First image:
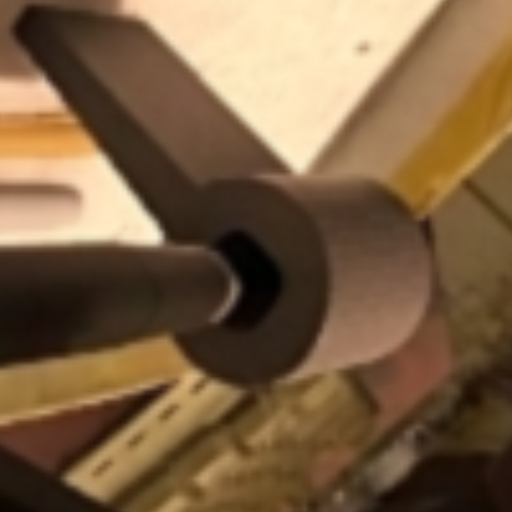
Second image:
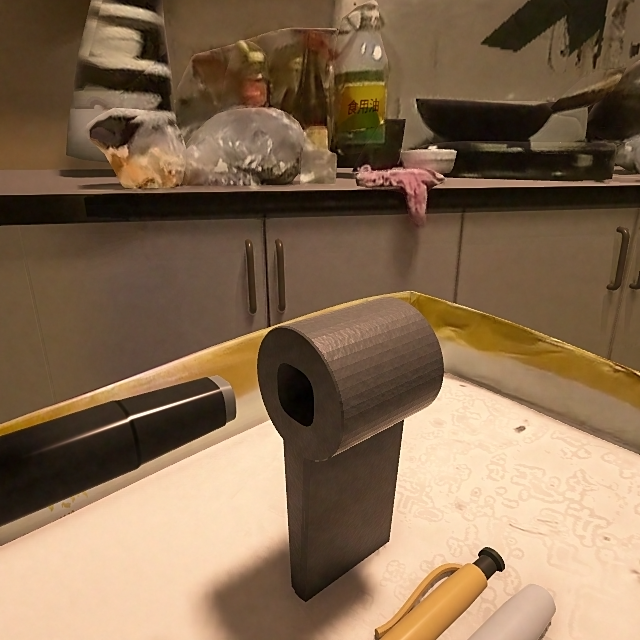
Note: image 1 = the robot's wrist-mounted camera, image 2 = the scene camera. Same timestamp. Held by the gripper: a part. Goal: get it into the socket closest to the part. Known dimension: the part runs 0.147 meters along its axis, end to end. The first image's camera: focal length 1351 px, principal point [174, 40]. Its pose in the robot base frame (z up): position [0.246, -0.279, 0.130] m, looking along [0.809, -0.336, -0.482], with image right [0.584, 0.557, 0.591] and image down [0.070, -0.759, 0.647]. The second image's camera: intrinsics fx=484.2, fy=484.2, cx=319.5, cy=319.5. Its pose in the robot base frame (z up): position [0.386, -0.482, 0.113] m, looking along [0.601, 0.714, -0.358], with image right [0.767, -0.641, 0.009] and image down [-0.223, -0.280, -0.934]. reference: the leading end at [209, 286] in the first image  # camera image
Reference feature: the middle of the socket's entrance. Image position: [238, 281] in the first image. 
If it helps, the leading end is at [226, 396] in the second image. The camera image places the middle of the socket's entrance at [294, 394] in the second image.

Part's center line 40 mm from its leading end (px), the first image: [54, 301]
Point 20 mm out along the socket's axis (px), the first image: [174, 289]
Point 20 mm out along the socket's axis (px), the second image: [231, 419]
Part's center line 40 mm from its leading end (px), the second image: [55, 460]
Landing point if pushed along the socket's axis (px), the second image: [284, 375]
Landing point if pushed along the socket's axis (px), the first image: [266, 278]

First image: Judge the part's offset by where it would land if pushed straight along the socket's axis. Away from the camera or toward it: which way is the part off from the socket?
toward

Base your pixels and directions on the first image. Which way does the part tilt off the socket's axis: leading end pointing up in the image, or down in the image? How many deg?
Down, 1.2°

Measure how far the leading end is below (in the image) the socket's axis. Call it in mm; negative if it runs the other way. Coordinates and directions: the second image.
-5.8

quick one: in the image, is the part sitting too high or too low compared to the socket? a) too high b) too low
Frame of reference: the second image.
a
